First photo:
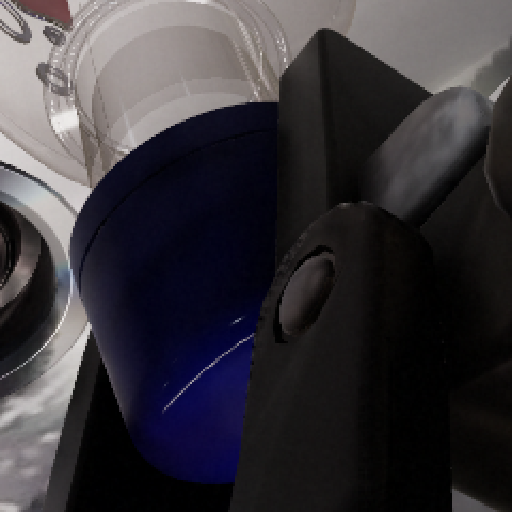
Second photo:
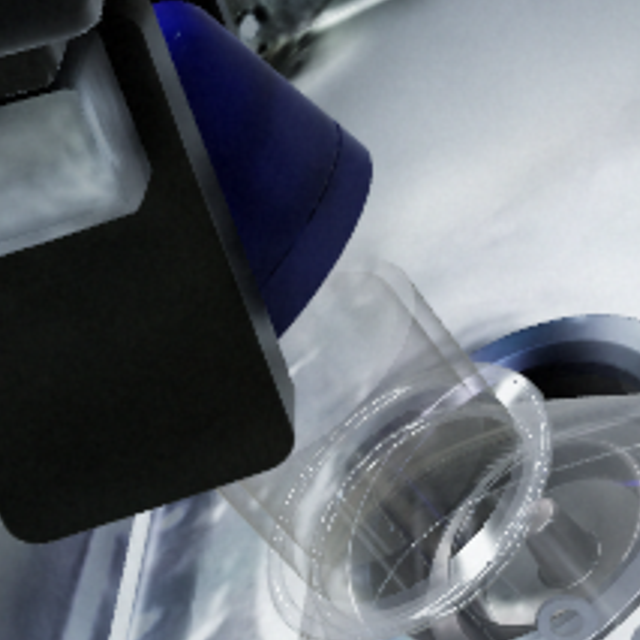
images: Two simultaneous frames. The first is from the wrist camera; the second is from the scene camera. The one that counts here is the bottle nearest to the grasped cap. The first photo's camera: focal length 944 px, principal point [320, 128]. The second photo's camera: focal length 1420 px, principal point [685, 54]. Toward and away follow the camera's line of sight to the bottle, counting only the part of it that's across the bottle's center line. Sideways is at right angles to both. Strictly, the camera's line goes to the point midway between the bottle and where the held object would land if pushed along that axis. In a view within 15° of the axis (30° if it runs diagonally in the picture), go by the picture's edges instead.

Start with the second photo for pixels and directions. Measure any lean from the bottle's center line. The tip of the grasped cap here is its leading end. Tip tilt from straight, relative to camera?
10° toward the camera.

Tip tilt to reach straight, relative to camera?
10° away from the camera.

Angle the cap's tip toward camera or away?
away

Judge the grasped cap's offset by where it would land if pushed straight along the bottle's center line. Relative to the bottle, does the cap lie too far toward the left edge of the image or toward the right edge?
It lies too far toward the right edge.

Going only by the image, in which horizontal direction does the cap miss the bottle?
Rightward

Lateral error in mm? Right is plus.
1.0 mm

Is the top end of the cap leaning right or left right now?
Left

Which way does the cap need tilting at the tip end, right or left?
Left

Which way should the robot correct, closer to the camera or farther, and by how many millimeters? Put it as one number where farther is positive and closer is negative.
+2.1 mm

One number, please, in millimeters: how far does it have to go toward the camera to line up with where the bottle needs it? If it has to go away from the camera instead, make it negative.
-2.1 mm

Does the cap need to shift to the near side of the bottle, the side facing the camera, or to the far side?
far
